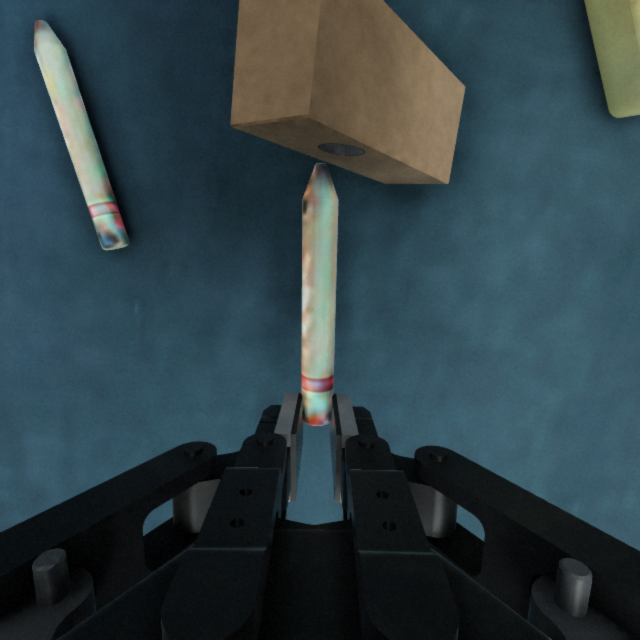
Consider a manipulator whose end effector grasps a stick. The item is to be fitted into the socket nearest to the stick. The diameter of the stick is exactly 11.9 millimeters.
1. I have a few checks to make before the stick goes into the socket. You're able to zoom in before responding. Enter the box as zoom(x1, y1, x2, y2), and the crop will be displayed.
zoom(210, 120, 420, 330)
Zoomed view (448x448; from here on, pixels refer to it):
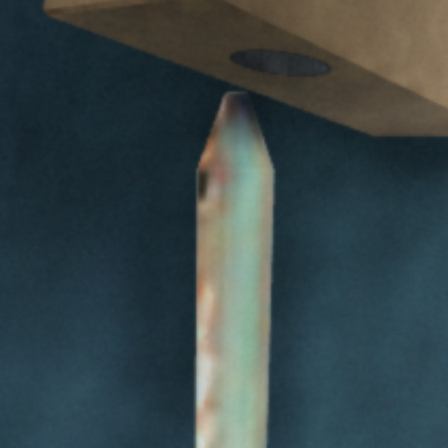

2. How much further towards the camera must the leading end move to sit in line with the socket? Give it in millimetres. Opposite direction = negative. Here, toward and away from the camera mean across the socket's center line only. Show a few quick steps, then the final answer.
Leading end at (236, 92), socket at (280, 63)
Gap along the axis ≈ 3.9 mm
Pushed straight in, it lands at (239, 65)
Its miss has a component of 6.8 px away from the camera
Scale that way ≈ 1.52 px/mm
Offset = 6.8 / 1.52 = 4.5 mm
Answer: 4.5

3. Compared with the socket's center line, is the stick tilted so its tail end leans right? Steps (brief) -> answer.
Leading end at (236, 92)
50 mm back along its center line: (231, 412)
If it were straight, that would be at (200, 414)
The difference has a component of 31.2 px right
At about 6.07 px/mm, that's 31.2 / 6.07 = 5.1 mm
Its tail end leans asin(5.1 / 50) = 6° that way, so its leading end points left
Answer: yes
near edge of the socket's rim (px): (282, 52)
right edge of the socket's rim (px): (326, 69)
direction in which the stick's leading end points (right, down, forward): [0.02, -0.97, -0.25]
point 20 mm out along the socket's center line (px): (263, 203)
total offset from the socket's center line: 7.4 mm
